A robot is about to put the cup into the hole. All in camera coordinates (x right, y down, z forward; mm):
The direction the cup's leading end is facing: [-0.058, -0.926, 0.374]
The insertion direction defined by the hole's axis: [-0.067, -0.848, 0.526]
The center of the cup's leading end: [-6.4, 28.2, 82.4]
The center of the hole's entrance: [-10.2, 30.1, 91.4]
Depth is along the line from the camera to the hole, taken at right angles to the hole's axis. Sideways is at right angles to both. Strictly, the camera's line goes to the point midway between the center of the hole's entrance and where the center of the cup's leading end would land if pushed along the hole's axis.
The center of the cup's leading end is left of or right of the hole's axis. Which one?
right
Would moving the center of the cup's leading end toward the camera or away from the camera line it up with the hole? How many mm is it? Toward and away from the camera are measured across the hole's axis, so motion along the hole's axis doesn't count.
away, 8.9 mm
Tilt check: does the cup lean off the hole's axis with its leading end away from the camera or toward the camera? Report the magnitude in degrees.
toward, 9.8°
